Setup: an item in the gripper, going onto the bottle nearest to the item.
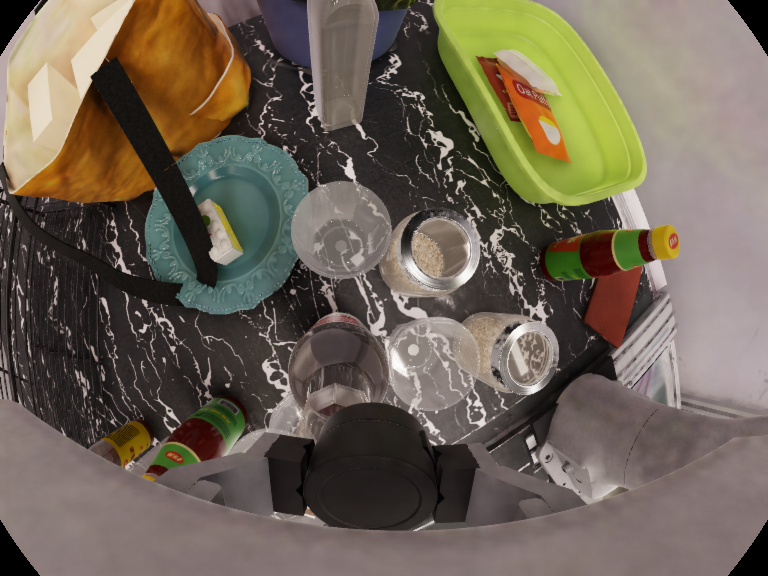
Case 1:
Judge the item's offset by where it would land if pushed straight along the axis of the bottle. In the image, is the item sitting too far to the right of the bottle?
Yes
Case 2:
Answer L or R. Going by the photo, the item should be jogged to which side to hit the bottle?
L
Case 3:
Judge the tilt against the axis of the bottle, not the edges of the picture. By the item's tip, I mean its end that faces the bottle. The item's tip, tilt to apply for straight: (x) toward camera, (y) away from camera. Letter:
y
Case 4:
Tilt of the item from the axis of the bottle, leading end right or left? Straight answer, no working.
right
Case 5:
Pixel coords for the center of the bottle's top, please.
(338, 440)
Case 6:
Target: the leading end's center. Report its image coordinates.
(373, 445)
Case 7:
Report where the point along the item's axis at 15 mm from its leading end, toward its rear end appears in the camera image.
(371, 480)
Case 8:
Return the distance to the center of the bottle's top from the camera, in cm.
10.4 cm
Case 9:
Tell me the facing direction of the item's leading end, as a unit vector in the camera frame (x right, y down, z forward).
[0.01, -0.19, 0.98]
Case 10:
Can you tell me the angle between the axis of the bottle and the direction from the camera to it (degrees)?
26
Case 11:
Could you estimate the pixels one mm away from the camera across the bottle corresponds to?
2.7
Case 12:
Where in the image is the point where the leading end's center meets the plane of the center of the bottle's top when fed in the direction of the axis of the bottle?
(370, 436)
